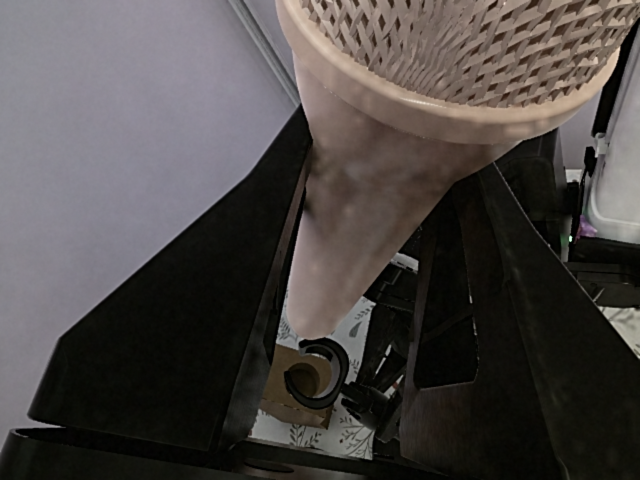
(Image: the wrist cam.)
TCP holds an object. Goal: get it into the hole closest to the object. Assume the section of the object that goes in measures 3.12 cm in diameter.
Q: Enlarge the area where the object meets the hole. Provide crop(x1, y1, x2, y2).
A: crop(120, 160, 420, 460)
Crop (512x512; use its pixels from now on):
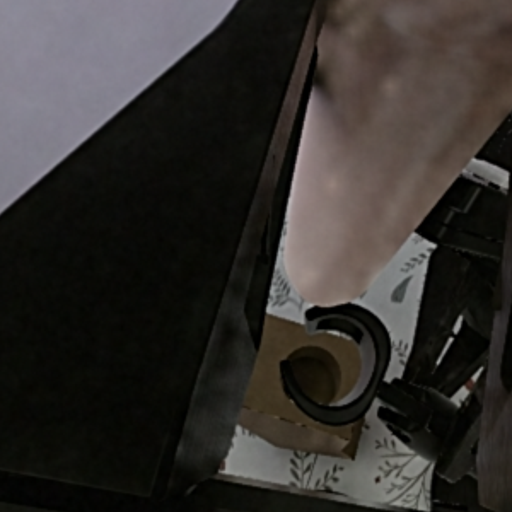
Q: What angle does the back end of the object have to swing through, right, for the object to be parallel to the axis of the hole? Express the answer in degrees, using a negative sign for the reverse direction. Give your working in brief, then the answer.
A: Leading end at (325, 272)
50 mm back along its center line: (342, 231)
If it were straight, that would be at (347, 209)
The difference has a component of 5.2 px left
At about 3.42 px/mm, that's 5.2 / 3.42 = 1.5 mm
Its back end leans asin(1.5 / 50) = 2° that way, so its leading end points right
Answer: 2
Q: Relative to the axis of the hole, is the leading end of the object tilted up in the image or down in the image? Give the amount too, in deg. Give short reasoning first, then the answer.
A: Leading end at (325, 272)
50 mm back along its center line: (342, 231)
If it were straight, that would be at (347, 209)
The difference has a component of 21.9 px down in the image
At about 3.14 px/mm, that's 21.9 / 3.14 = 7.0 mm
Its back end leans asin(7.0 / 50) = 8° that way, so its leading end points up in the image
Answer: Up, 8 degrees
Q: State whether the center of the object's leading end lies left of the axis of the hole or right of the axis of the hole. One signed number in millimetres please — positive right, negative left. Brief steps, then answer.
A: Leading end at (325, 272), hole at (311, 376)
Gap along the axis ≈ 191.1 mm
Pushed straight in, it lands at (281, 391)
Its miss has a component of 29.1 px left
Scale that way ≈ 1.69 px/mm
Offset = 29.1 / 1.69 = 17.2 mm
Answer: -17.2
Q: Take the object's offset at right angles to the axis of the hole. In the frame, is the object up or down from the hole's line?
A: It's down from the line in the frame.
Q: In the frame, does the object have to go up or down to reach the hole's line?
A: It has to go up in the frame.
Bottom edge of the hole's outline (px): (310, 408)
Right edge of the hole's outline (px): (341, 377)
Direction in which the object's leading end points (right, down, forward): [-0.12, 0.41, 0.90]
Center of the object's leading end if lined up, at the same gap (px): (372, 250)
